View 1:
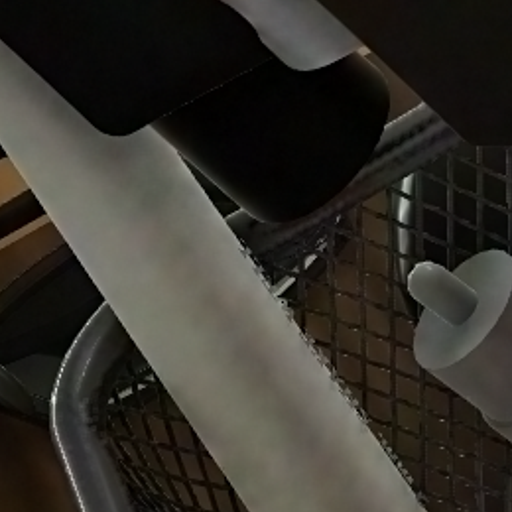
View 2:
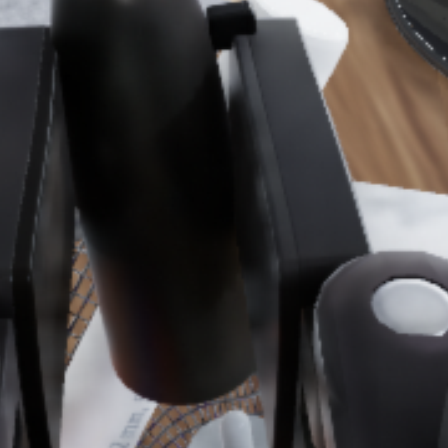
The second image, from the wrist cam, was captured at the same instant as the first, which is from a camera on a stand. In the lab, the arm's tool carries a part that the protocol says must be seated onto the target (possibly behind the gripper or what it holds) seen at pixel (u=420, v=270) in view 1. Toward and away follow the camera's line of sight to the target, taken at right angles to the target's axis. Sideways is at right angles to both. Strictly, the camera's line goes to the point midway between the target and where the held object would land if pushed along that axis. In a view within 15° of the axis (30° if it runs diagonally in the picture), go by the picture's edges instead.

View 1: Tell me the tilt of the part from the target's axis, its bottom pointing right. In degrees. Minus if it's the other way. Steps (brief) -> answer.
Bottom at (316, 143)
10 mm back along its center line: (248, 84)
If it were straight, that would be at (269, 70)
The difference has a component of 26.1 px left
At about 10.62 px/mm, that's 26.1 / 10.62 = 2.5 mm
Its tail end leans asin(2.5 / 10) = 14° that way, so its bottom points right
=> +14
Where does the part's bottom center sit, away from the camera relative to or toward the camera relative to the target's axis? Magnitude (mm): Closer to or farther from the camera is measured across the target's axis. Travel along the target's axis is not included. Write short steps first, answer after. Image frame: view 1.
View 1: bottom at (316, 143), target at (420, 270)
View 2: bottom at (188, 341), target at (235, 419)
Let g be the gap along the axis, d the offset away from view 1's camera, and s the offset to the right in view 1
s ≈ -2.0 mm
In view 1 it looks 15.5 mm out along the axis: 0.8 g + 0.6 d = 15.5
In view 2 it looks -5.7 mm across the axis (right is positive): 0.81 d + 0.59 s = -5.7
Solving: g = 23.6 mm, d = -5.6 mm
=> Toward, 5.6 mm
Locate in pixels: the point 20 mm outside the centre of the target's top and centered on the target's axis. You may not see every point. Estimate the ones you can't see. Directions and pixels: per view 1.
(332, 129)
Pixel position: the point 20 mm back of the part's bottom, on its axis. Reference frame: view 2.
(164, 213)
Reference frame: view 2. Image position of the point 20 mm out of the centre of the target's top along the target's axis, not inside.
(237, 345)
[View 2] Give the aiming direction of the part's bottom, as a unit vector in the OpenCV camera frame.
[0.13, 0.83, 0.55]
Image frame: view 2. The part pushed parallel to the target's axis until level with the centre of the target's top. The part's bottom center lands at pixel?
(192, 430)
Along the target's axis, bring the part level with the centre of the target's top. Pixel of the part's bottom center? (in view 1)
(421, 309)
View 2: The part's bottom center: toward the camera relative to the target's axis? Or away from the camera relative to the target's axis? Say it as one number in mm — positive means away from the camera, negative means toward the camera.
-1.4
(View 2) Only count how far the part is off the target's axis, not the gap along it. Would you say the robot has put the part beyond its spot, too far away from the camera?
No
